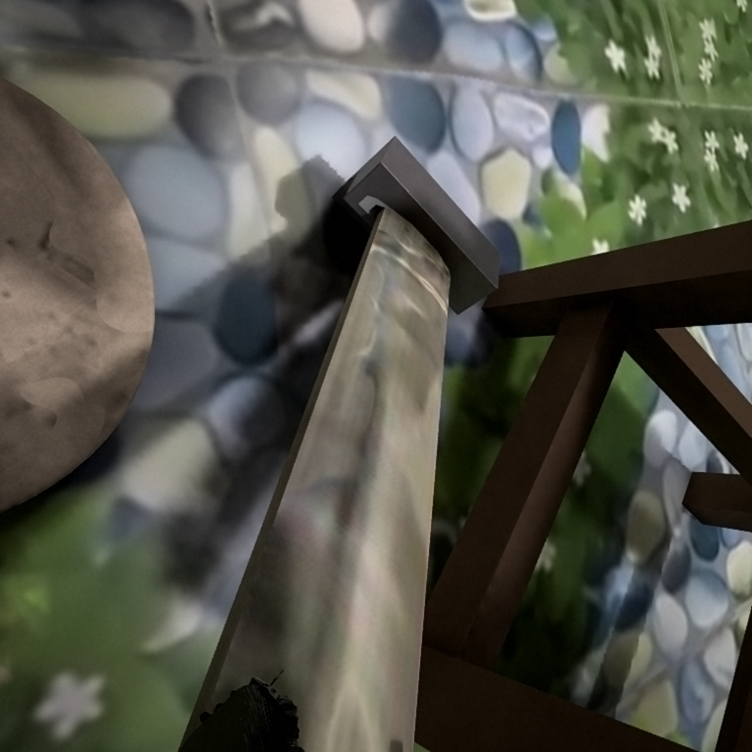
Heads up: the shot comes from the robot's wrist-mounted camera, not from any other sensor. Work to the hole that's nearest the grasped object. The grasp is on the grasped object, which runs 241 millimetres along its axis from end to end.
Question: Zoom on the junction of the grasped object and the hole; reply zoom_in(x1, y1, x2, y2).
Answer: zoom_in(220, 170, 600, 550)
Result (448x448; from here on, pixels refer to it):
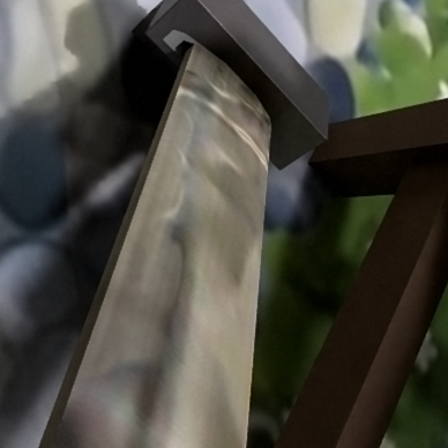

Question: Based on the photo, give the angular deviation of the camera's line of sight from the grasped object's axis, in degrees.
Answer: 23

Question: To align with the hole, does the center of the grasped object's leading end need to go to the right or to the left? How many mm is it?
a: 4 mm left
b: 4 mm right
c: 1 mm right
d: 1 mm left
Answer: a

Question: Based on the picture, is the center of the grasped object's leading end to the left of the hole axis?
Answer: No

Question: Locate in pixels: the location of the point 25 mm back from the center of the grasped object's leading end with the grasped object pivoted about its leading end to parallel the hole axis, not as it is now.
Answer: [223, 116]

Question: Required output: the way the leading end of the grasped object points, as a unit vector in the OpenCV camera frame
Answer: [0.14, -0.58, 0.80]

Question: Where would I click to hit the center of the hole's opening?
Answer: [223, 83]

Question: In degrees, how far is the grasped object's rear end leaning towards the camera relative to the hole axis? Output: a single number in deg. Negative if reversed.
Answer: 5

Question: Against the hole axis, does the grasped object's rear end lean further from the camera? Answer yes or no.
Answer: No

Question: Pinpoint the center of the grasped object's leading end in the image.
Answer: [233, 86]

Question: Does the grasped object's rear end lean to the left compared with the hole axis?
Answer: No

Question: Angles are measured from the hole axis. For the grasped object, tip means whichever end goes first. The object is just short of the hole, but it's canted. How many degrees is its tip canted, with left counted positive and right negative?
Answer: +2°

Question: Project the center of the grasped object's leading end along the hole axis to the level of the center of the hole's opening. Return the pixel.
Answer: [233, 85]
